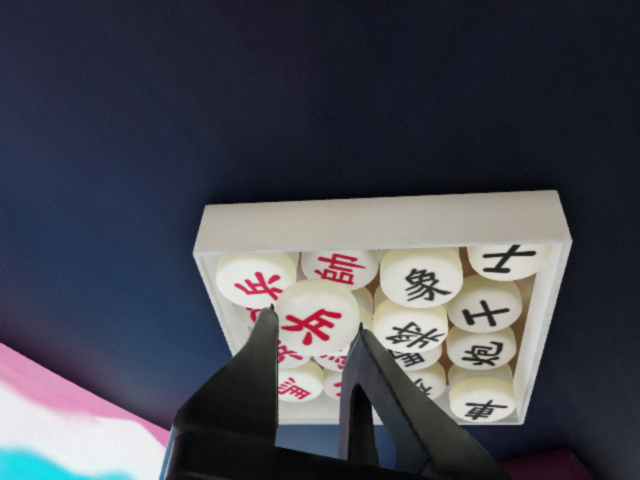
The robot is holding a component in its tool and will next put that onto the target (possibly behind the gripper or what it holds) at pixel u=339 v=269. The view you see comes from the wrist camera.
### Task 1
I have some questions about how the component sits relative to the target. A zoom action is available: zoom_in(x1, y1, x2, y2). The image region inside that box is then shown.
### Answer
zoom_in(200, 160, 420, 380)
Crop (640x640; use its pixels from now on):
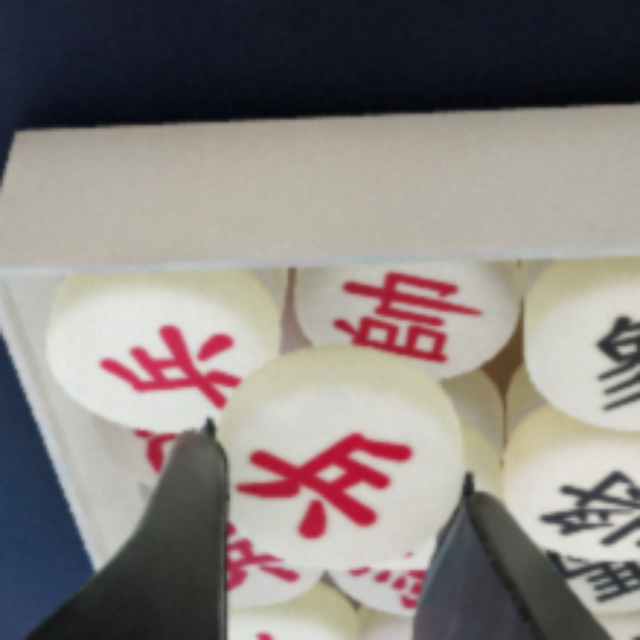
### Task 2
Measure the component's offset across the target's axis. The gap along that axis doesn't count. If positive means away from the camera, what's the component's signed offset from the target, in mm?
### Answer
-2.1 mm
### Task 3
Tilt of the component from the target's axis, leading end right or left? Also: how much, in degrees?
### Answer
left, 4°
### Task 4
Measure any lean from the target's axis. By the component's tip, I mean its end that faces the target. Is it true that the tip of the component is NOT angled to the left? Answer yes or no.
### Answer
no
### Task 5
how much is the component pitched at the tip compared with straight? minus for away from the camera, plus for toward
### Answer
-11°
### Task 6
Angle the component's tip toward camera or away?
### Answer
toward
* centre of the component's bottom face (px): [338, 430]
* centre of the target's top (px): [406, 318]
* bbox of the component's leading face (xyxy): [217, 336, 458, 517]
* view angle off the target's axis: 50°
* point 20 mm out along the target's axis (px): [399, 458]
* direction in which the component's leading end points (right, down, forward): [-0.01, -0.58, 0.81]
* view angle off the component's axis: 42°
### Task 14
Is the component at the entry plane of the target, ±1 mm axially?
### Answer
no
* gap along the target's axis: 18.4 mm
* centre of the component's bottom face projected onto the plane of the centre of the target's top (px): [348, 303]
